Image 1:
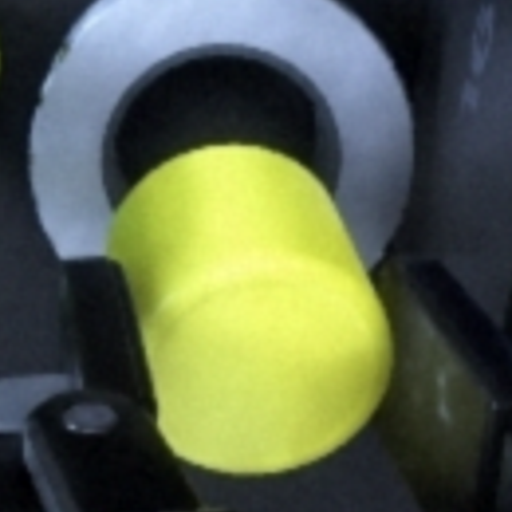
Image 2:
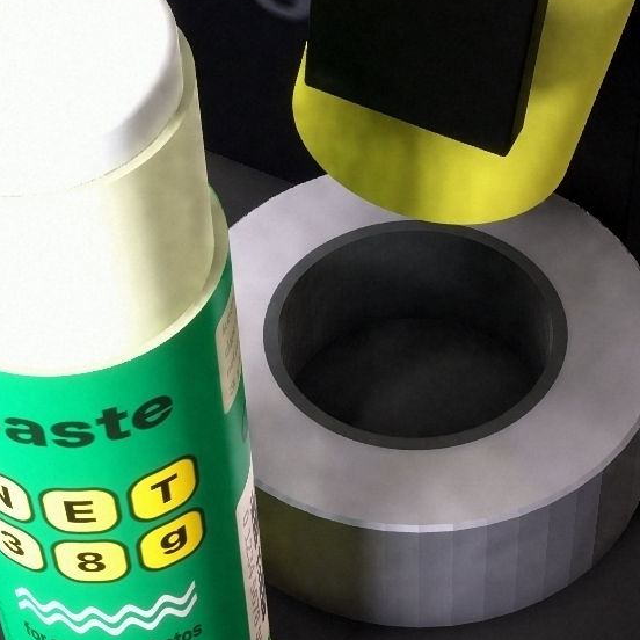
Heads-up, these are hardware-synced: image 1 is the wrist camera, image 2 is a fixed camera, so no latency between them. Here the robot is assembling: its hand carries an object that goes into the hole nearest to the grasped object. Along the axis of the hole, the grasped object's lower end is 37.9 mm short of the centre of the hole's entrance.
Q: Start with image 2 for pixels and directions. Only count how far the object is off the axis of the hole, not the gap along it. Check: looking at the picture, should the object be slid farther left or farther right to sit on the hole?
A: Farther left
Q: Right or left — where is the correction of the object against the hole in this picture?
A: Left
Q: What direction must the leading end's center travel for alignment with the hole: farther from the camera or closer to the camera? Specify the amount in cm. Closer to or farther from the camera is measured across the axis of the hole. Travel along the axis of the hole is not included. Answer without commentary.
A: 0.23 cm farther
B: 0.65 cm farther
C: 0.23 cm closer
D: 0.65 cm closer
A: A
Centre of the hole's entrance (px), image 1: [219, 161]
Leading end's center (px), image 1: [222, 249]
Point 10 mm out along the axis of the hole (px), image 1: [223, 177]
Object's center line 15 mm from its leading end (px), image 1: [241, 309]
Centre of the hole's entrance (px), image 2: [413, 329]
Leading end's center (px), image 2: [431, 122]
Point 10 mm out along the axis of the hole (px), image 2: [413, 276]
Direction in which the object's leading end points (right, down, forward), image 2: [-0.10, 0.64, 0.76]
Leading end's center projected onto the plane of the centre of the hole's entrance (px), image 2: [429, 343]
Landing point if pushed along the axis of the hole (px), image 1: [210, 177]
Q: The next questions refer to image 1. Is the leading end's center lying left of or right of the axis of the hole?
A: Left
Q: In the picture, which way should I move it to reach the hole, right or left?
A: right
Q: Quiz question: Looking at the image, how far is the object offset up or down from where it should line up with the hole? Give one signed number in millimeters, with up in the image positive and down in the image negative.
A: -2.7 mm
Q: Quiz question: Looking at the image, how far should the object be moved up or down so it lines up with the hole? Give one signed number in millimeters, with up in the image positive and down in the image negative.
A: +2.7 mm
